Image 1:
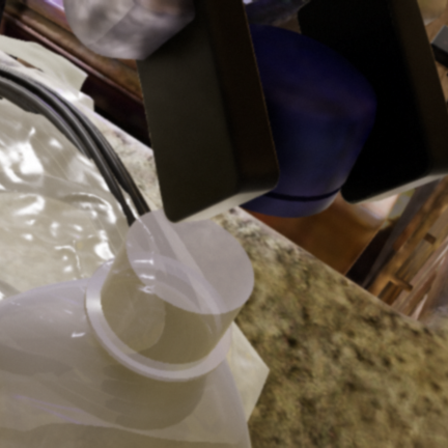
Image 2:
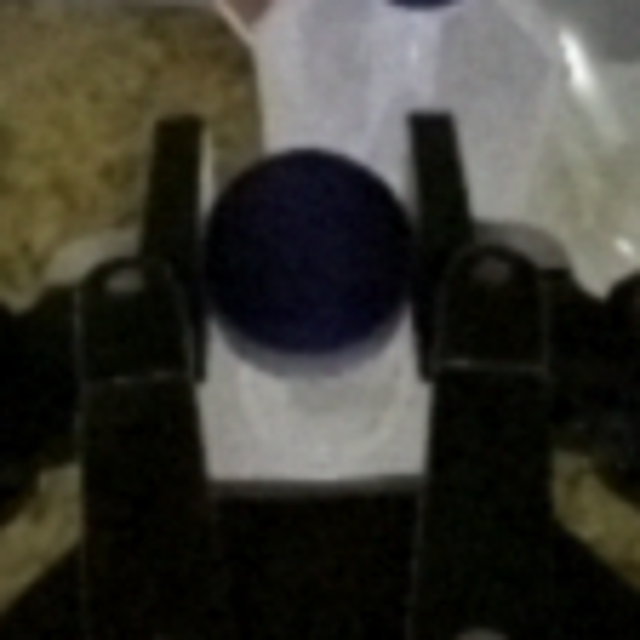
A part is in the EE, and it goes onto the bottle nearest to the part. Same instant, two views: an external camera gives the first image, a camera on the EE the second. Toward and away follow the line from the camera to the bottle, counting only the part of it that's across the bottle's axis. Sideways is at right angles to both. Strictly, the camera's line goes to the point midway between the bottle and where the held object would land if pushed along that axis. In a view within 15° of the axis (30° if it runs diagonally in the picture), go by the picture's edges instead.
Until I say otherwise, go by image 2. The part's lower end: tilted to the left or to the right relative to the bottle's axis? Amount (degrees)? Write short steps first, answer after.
Lower end at (308, 284)
20 mm back along its center line: (306, 242)
If it were straight, that would be at (306, 226)
The difference has a component of 0.8 px to the left
At about 7.32 px/mm, that's 0.8 / 7.32 = 0.1 mm
Its back end leans asin(0.1 / 20) = 0° that way
So: 0°

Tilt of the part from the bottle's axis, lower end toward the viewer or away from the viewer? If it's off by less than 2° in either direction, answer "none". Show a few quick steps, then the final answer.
Lower end at (308, 284)
20 mm back along its center line: (306, 242)
If it were straight, that would be at (306, 226)
The difference has a component of 15.5 px toward the viewer
At about 6.61 px/mm, that's 15.5 / 6.61 = 2.3 mm
Its back end leans asin(2.3 / 20) = 7° that way, so its lower end points away from the viewer
So: away

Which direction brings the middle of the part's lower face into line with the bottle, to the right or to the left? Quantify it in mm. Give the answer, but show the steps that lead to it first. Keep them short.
Lower end at (308, 284), bottle at (324, 341)
Gap along the axis ≈ 25.3 mm
Pushed straight on, it lands at (311, 342)
Its miss has a component of 12.6 px to the left
Scale that way ≈ 5.91 px/mm
Offset = 12.6 / 5.91 = 2.1 mm
So: right, 2.1 mm
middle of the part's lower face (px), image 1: (252, 160)
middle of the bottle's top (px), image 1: (191, 258)
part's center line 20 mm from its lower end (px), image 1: (296, 58)
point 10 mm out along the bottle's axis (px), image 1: (210, 222)
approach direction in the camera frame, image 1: [-0.33, 0.68, 0.66]
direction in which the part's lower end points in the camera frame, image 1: [-0.28, 0.76, 0.59]
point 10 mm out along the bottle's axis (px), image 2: (323, 320)
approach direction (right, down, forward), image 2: [-0.02, 0.43, 0.90]
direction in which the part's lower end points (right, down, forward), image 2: [-0.02, 0.32, 0.95]
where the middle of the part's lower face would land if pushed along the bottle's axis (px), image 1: (200, 256)
